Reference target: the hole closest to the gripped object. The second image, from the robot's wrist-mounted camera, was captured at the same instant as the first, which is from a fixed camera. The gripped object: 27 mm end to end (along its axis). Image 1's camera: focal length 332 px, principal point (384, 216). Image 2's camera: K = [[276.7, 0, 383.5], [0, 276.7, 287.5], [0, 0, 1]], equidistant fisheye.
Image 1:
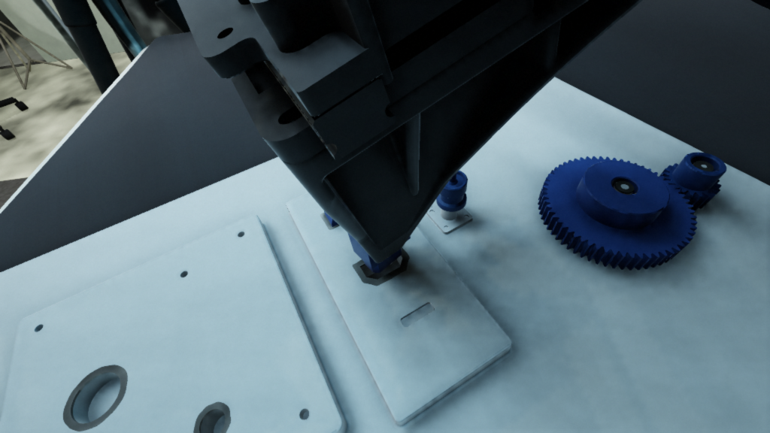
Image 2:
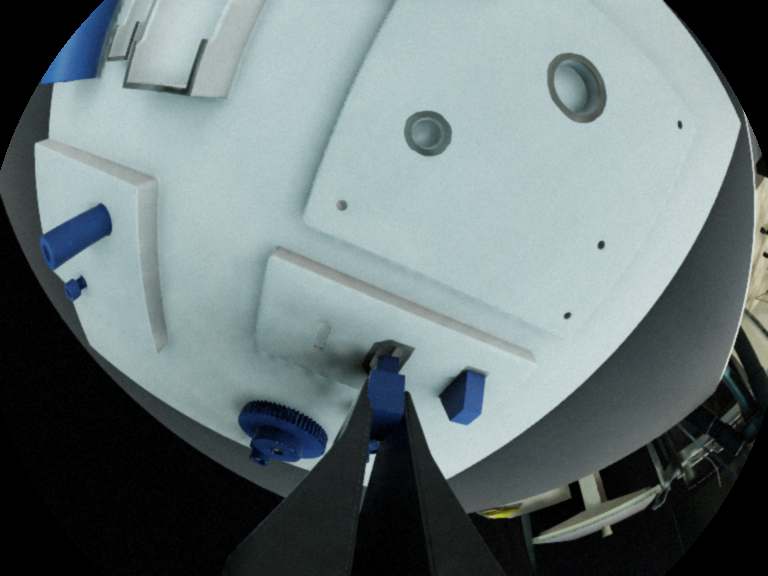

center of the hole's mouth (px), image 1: (383, 264)
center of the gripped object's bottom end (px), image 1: (385, 257)
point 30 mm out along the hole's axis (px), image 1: (374, 223)
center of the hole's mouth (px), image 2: (385, 361)
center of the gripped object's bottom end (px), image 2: (384, 369)
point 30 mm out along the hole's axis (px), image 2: (376, 425)
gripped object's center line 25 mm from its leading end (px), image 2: (378, 422)
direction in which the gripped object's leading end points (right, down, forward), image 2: [0.09, -0.50, 0.86]
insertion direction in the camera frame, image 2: [0.09, -0.51, 0.85]
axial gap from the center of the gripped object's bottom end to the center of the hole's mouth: 2.9 mm
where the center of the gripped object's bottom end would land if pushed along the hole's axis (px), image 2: (385, 364)
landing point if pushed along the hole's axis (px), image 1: (385, 261)
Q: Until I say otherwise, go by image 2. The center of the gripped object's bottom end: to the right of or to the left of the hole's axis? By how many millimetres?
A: right, 0.3 mm
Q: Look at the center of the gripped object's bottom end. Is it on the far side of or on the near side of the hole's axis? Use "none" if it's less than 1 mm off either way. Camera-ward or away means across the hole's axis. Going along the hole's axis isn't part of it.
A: far side
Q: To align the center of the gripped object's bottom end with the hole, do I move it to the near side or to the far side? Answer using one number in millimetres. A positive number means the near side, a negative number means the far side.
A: 1.9
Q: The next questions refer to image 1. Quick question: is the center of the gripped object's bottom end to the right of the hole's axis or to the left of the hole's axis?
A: right
